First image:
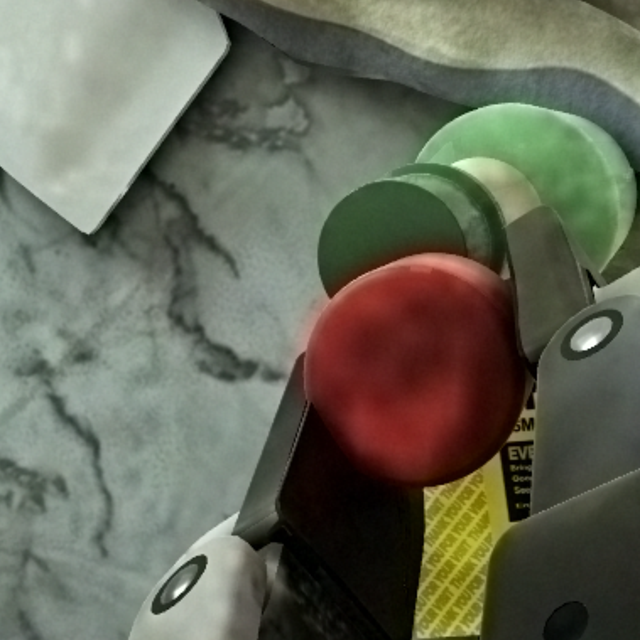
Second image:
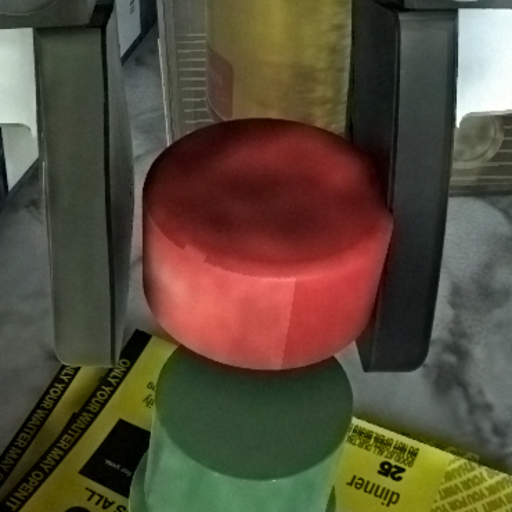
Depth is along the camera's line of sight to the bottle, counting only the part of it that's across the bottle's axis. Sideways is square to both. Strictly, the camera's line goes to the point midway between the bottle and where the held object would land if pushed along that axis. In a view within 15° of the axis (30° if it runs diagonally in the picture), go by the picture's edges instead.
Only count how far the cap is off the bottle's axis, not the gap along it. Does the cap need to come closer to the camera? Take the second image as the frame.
Yes.
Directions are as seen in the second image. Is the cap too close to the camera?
No.
